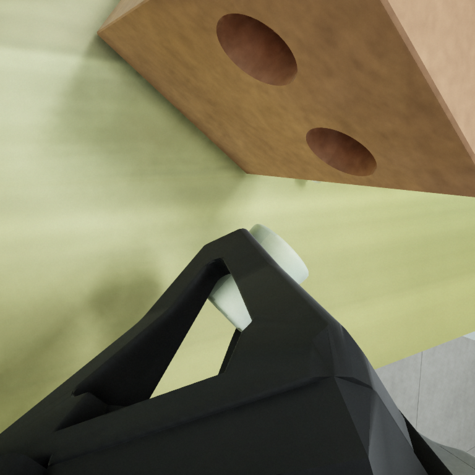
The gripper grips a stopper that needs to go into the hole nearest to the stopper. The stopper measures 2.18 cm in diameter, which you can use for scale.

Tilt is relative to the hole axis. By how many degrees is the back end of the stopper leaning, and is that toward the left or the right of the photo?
14°, toward the left.

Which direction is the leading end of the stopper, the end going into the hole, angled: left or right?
right

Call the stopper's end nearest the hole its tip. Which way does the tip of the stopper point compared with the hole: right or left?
Right
